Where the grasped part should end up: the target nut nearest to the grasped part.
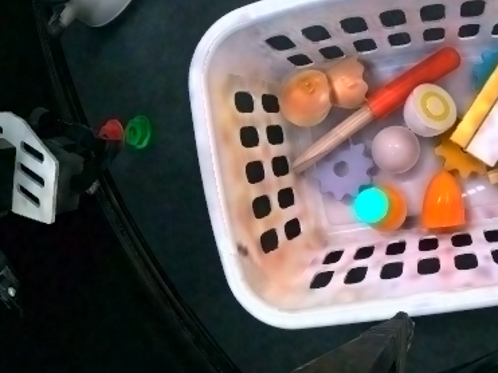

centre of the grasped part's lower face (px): (115, 136)
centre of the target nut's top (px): (132, 132)
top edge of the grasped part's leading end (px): (113, 119)
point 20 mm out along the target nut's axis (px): (119, 133)
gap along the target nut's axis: 26.5 mm
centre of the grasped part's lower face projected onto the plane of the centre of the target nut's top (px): (133, 135)
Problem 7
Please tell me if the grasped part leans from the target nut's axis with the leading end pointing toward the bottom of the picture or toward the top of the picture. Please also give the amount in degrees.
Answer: up, 12°
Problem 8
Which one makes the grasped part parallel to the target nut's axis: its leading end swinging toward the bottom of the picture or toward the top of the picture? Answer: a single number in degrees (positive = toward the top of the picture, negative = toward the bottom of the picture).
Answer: -12
